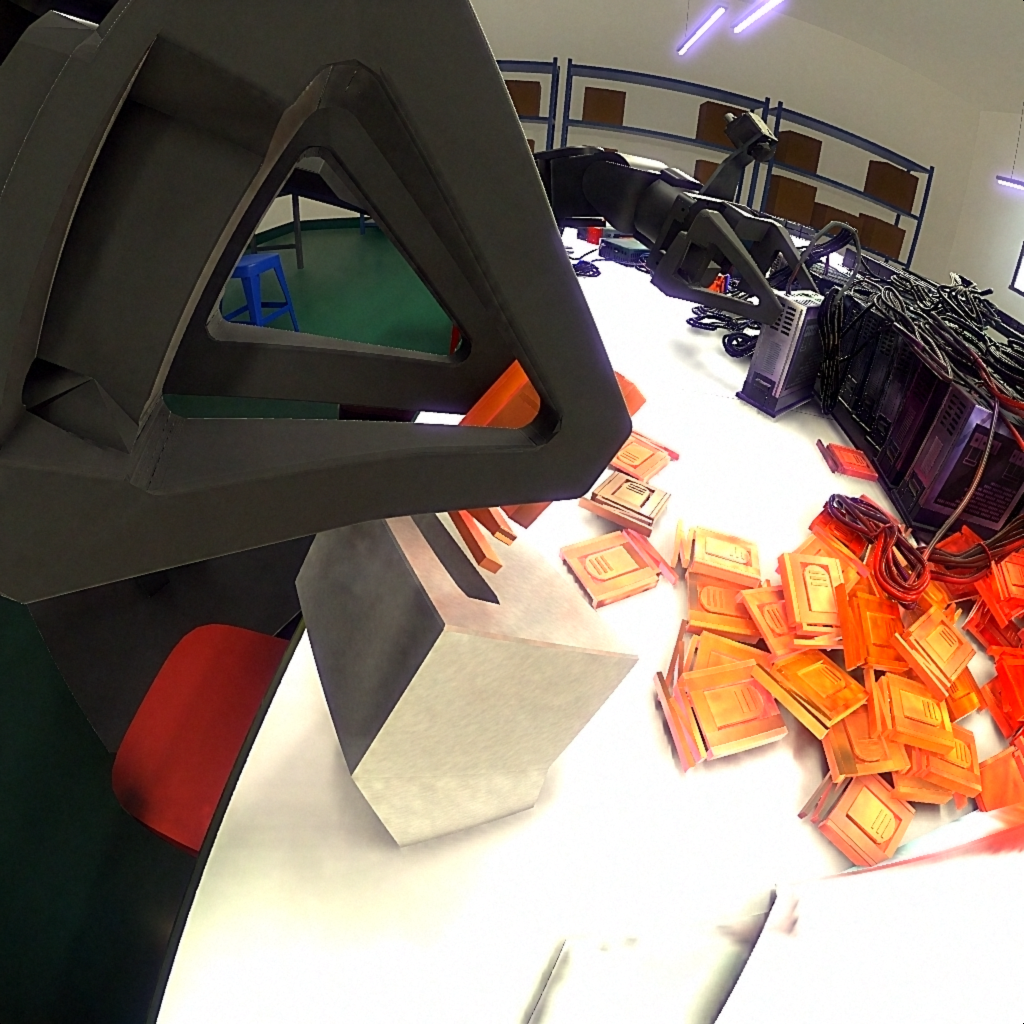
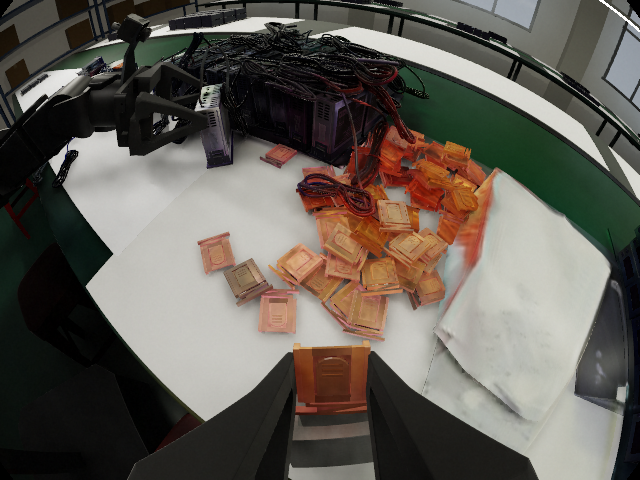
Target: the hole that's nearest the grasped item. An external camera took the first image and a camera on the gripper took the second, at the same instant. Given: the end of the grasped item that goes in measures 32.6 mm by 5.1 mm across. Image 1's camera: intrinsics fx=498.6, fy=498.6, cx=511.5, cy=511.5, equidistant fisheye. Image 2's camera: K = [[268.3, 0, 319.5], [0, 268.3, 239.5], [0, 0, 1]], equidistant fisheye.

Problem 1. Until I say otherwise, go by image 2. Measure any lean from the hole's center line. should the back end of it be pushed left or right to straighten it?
left

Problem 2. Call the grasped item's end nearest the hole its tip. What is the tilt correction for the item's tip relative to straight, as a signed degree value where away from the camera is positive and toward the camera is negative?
+9°

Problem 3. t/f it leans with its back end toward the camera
false

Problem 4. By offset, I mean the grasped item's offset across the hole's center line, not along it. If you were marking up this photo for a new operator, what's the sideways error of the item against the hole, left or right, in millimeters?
Left, 2 mm

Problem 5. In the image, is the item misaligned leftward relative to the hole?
Yes

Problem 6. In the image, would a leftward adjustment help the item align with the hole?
No
